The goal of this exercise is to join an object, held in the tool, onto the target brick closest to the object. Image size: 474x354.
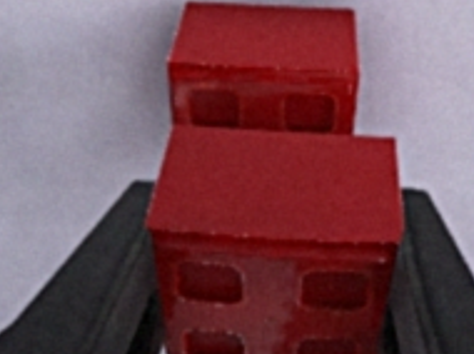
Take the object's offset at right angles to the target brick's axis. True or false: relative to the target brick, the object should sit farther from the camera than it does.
True
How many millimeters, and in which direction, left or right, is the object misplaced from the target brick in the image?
4 mm, right
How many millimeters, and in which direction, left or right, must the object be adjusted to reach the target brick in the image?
4 mm, left
